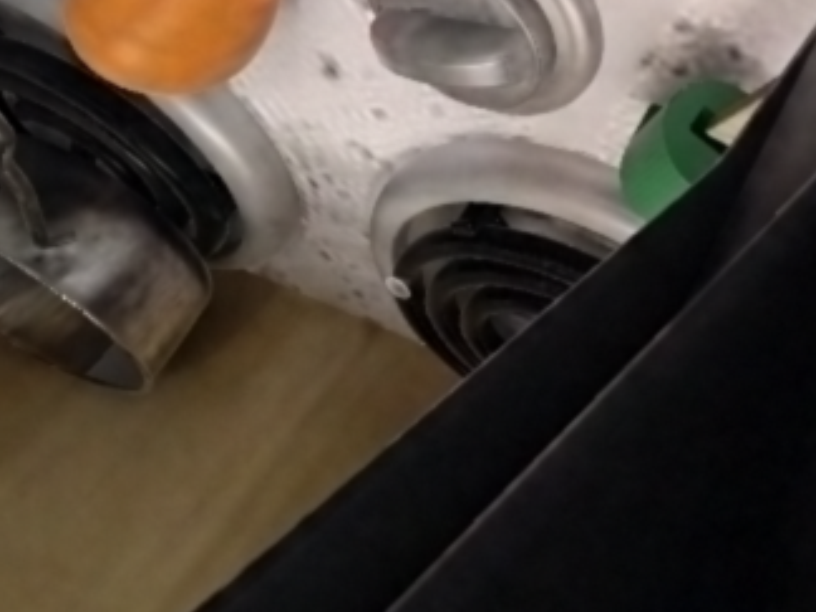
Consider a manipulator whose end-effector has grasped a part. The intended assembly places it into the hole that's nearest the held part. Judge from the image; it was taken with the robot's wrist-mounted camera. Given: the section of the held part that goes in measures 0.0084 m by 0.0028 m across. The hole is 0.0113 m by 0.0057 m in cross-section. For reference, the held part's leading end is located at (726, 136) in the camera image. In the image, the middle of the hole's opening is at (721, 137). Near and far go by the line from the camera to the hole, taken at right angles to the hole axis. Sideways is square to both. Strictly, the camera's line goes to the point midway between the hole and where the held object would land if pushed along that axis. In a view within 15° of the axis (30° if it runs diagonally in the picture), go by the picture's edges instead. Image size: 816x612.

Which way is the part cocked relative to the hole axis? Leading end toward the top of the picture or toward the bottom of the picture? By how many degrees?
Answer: up, 3 degrees
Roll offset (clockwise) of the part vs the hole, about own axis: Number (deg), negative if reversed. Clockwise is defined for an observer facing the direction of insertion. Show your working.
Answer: Across its leading end, its midline runs from (707, 125) to (745, 146)
Matched to the hole, that would run from (709, 122) to (743, 149)
So it's rolled about 10° anticlockwise
Answer: -10
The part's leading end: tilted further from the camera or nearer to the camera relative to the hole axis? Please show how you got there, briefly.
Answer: Leading end at (726, 136)
10 mm back along its center line: (750, 123)
If it were straight, that would be at (753, 116)
The difference has a component of 7.0 px nearer to the camera
At about 5.18 px/mm, that's 7.0 / 5.18 = 1.4 mm
Its back end leans asin(1.4 / 10) = 8° that way, so its leading end points further from the camera
Answer: further
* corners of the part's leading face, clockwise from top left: (710, 118), (748, 139), (742, 153), (704, 132)
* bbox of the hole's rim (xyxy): [687, 105, 754, 169]
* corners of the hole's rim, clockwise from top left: (704, 105), (754, 145), (739, 169), (687, 129)
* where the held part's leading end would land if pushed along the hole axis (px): (723, 138)
